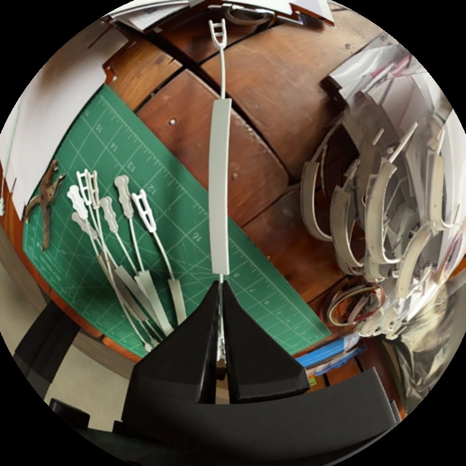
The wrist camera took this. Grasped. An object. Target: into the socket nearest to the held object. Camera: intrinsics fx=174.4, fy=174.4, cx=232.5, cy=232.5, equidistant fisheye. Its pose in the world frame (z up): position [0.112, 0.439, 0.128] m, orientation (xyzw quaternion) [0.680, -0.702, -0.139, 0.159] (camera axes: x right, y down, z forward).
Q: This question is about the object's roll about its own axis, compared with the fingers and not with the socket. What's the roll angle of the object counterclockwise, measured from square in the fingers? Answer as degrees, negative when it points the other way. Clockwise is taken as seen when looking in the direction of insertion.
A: -23

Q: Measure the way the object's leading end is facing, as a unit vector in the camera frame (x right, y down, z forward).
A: [0.03, 0.98, 0.22]

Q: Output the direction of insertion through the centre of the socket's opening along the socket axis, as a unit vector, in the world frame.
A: [-1.00, 0.01, 0.00]

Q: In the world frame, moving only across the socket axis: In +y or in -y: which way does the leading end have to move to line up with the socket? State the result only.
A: +y

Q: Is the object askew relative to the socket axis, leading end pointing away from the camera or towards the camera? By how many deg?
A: 12 degrees towards

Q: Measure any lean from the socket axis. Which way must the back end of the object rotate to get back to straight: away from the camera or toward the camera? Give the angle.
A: Toward the camera, 12°

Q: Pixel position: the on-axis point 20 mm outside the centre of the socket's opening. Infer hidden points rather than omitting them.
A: (216, 364)

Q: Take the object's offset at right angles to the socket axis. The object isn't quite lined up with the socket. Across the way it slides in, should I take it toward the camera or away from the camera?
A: toward

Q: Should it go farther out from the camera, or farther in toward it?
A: Farther in toward the camera, 5.4 mm.

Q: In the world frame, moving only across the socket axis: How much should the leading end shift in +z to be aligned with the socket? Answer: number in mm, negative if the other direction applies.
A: 6.3

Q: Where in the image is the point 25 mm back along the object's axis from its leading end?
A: (221, 340)

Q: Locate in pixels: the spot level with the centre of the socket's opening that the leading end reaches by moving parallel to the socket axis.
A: (224, 366)

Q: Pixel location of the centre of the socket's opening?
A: (218, 372)

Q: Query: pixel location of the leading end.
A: (223, 359)

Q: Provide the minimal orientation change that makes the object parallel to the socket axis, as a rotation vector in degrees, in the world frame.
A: [0, -12, -1]

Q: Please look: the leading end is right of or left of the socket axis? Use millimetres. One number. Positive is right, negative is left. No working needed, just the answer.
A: 6.1

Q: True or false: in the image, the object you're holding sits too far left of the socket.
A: False

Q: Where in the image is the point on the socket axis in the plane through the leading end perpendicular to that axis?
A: (217, 366)

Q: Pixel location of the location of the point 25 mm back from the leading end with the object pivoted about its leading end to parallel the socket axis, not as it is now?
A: (221, 346)

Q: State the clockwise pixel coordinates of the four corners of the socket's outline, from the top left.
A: (214, 364), (228, 368), (223, 381), (209, 377)

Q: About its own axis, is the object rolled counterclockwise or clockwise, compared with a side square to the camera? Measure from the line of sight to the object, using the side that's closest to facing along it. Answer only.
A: Clockwise
